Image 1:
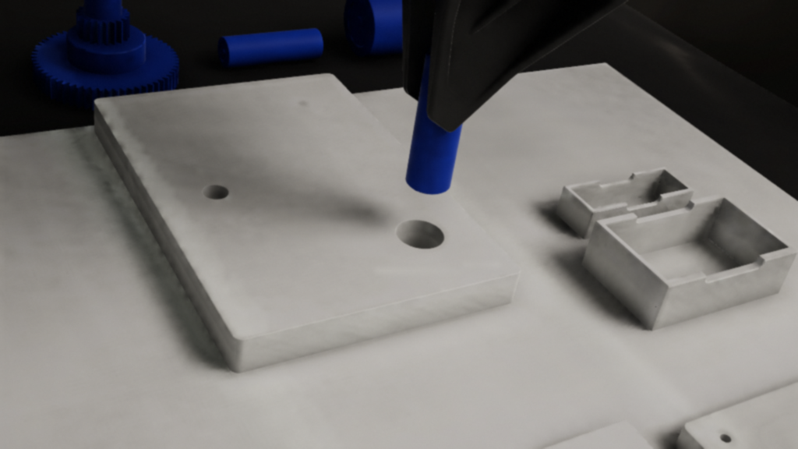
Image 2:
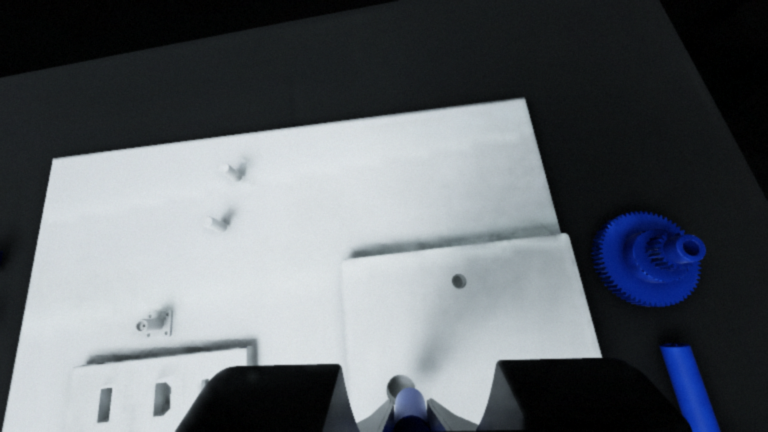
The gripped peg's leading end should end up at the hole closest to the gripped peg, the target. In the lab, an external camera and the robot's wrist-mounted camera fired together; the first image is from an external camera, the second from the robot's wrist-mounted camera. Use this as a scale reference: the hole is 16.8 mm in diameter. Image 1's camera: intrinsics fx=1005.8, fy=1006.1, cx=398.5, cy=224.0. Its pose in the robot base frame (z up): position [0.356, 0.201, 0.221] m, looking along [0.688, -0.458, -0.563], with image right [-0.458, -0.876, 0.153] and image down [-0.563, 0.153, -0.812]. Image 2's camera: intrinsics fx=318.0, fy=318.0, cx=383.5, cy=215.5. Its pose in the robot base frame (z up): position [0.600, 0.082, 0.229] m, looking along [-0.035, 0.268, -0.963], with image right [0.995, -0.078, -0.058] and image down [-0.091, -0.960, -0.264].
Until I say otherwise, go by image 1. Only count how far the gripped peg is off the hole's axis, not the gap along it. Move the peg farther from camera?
No
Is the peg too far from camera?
Yes
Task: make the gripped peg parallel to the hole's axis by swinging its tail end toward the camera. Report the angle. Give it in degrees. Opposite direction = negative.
-1
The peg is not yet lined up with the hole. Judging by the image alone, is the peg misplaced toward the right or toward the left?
Toward the left
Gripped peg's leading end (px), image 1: (427, 182)
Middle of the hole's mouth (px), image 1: (419, 233)
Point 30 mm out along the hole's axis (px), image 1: (434, 161)
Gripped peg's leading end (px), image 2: (410, 403)
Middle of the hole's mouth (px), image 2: (401, 390)
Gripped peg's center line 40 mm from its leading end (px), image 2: (411, 430)
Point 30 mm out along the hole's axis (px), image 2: (400, 406)
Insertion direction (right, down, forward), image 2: [0.06, 0.26, 0.96]
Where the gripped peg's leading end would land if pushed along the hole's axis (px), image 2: (409, 394)
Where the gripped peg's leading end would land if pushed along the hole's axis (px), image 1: (419, 225)
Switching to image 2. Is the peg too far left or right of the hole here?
right
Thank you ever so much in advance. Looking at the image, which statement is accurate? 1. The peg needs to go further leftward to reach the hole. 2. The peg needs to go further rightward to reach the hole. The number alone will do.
1
